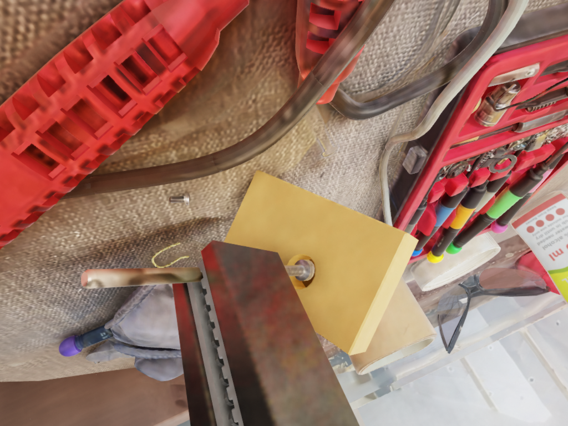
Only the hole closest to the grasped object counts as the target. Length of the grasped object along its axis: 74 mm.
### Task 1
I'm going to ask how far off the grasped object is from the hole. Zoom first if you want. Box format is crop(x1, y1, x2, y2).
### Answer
crop(250, 210, 360, 320)
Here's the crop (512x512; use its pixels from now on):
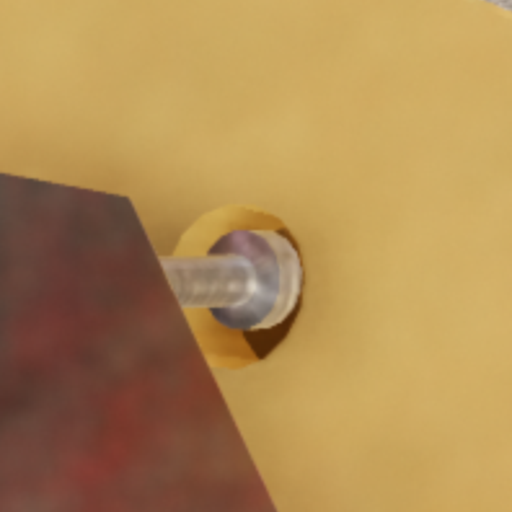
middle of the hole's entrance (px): [233, 286]
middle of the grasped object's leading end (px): [269, 278]
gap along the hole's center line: 0.6 cm
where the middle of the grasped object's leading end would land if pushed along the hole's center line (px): [308, 286]
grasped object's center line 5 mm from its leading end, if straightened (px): [234, 272]
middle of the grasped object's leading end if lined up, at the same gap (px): [192, 278]

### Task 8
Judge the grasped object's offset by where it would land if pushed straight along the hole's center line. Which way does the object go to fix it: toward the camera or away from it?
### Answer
Away from the camera, 6 mm.

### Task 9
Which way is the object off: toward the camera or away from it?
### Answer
Toward the camera, 6 mm.

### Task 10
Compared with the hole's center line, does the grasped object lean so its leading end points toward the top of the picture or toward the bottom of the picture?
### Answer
up

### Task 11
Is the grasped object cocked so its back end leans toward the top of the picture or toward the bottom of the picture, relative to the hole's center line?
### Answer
down

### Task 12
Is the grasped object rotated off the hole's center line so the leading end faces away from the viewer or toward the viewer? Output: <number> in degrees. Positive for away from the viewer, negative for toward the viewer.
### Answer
-4
